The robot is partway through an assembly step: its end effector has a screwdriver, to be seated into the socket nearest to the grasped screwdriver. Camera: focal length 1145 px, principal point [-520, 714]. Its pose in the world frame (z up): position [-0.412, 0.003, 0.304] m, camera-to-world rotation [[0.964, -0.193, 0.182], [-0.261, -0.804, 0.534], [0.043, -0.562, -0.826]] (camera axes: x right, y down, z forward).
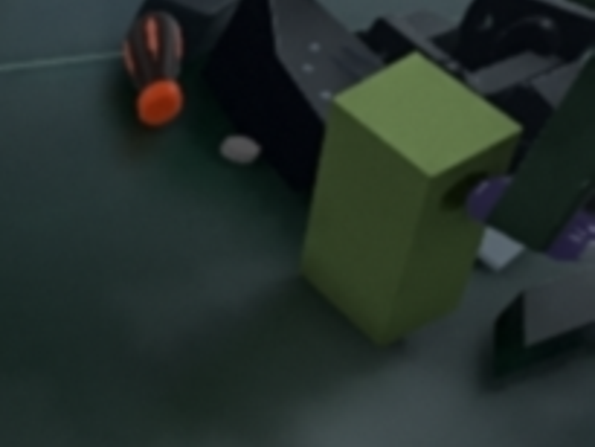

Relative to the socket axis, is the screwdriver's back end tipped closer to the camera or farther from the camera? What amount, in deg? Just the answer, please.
closer, 4 degrees

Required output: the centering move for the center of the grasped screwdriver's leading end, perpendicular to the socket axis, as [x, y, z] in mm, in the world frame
[-7.8, 0.0, 0.5]

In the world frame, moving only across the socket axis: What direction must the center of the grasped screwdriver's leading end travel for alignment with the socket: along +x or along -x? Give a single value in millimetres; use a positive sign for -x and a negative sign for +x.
+7.8

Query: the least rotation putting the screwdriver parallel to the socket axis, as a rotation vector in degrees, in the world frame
[9, 0, 0]

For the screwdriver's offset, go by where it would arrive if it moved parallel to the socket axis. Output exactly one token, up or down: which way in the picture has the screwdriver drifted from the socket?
up

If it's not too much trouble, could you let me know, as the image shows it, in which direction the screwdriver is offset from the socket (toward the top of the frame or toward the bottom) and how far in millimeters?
Toward the top of the frame, 3.0 mm

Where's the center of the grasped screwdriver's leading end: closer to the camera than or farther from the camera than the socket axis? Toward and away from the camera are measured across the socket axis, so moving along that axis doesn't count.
farther

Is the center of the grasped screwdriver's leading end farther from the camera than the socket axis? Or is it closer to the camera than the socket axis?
farther
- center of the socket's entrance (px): [462, 192]
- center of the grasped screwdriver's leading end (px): [480, 192]
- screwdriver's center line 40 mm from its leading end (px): [574, 238]
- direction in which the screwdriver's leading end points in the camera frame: [-0.26, -0.71, 0.66]
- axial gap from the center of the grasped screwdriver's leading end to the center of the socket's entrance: 0.9 mm
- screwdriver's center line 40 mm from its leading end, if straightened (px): [561, 255]
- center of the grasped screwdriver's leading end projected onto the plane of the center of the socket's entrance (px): [478, 191]
